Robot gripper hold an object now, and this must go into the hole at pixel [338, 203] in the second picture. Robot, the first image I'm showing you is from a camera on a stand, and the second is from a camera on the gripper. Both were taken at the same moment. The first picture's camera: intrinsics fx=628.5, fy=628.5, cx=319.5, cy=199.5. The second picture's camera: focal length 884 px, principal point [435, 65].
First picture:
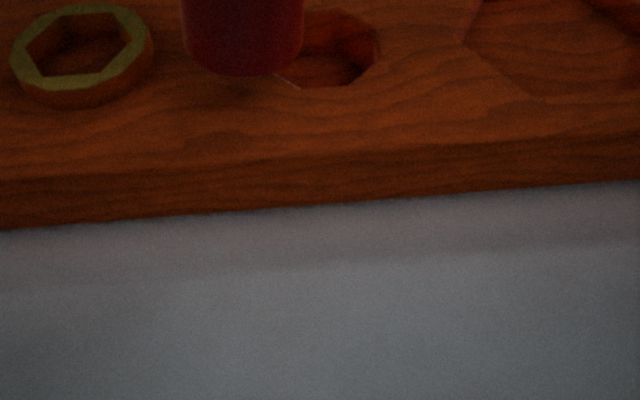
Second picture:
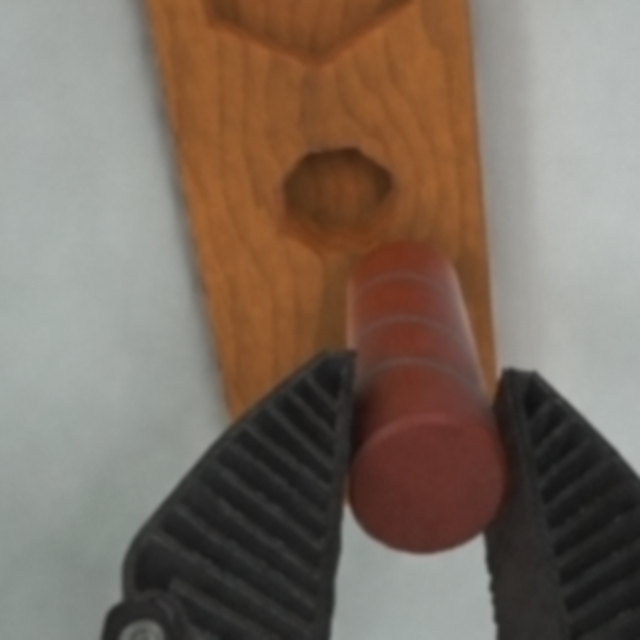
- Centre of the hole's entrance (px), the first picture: [320, 46]
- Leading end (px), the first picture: [243, 41]
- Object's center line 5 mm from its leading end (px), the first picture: [243, 21]
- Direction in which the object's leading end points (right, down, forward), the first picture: [-0.07, 0.61, 0.79]
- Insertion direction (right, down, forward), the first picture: [0.03, 0.60, 0.80]
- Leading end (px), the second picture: [402, 289]
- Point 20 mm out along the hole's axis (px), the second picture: [339, 249]
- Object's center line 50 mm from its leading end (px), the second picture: [421, 431]
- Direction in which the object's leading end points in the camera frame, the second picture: [-0.10, -0.21, 0.97]
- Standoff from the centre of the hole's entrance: 0.013 m
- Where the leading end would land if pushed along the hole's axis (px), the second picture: [398, 259]
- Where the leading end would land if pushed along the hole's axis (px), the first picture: [251, 87]

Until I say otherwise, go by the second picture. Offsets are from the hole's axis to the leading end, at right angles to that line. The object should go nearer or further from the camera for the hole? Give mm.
Nearer, 16 mm.

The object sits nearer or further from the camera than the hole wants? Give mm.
Further, 16 mm.

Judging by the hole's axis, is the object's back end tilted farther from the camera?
No

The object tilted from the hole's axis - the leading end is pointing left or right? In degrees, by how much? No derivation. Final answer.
Right, 1°

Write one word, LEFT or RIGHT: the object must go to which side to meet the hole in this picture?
LEFT

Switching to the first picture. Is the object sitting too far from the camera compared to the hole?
No

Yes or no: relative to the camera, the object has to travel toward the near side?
No
